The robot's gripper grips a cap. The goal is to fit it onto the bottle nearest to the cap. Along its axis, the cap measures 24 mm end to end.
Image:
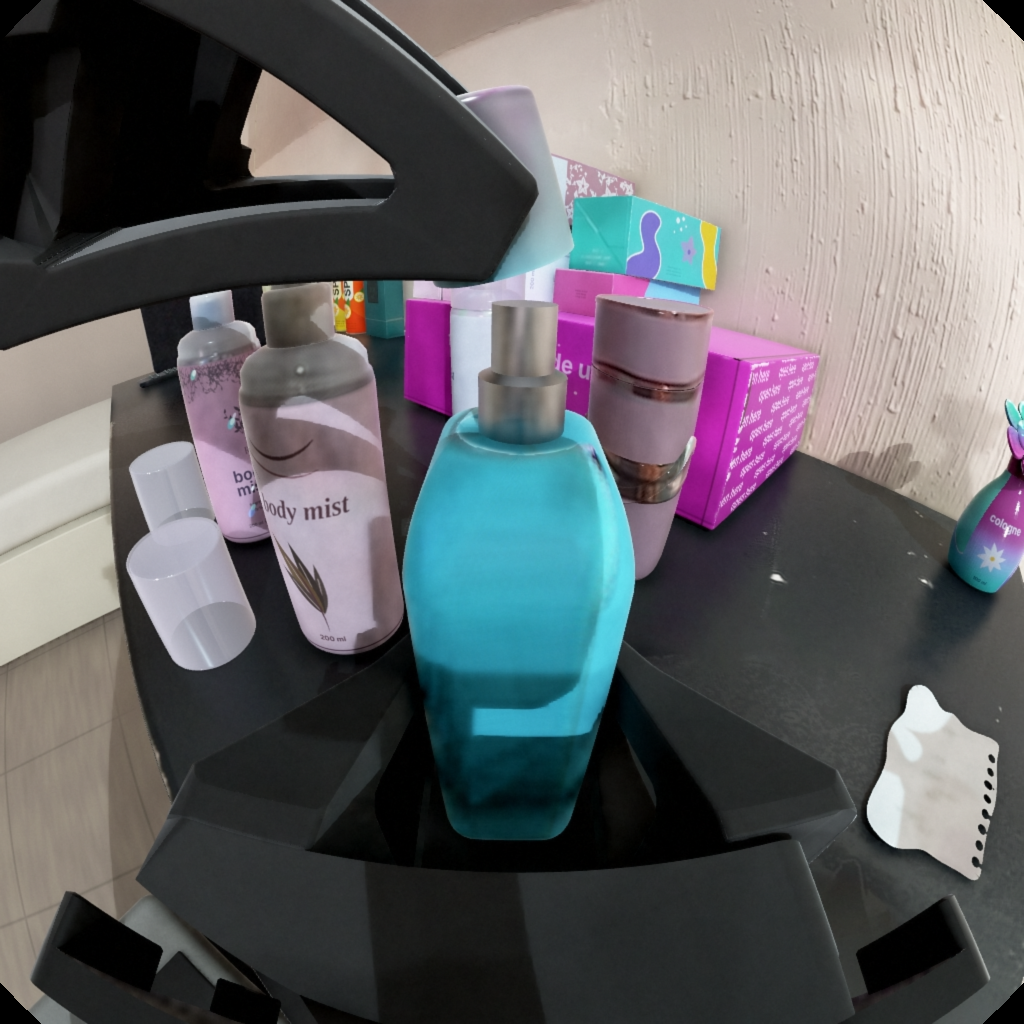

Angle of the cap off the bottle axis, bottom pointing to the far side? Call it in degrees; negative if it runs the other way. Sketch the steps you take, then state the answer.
If it were straight, the cap would be seen about 89° from end-on
It's seen about 77° from end-on
Its upper end leans 89 - 77 = 12° to the near side, so its bottom points to the far side
Final answer: +12

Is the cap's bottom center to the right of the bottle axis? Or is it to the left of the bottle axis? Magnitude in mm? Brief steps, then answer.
Bottom at (502, 260), bottle at (524, 303)
Gap along the axis ≈ 6.6 mm
Pushed straight on, it lands at (501, 303)
Its miss has a component of 22.9 px left
Scale that way ≈ 6.73 px/mm
Offset = 22.9 / 6.73 = 3.4 mm
Final answer: 3.4 mm left

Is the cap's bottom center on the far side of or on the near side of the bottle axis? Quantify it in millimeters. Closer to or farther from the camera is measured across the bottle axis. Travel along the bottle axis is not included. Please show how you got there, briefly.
Bottom at (502, 260), bottle at (524, 303)
Gap along the axis ≈ 6.6 mm
Pushed straight on, it lands at (501, 303)
Its miss has a component of 0.4 px to the near side
Scale that way ≈ 0.75 px/mm
Offset = 0.4 / 0.75 = 0.5 mm
Final answer: 0.5 mm to the near side
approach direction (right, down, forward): [-0.02, 0.85, 0.52]
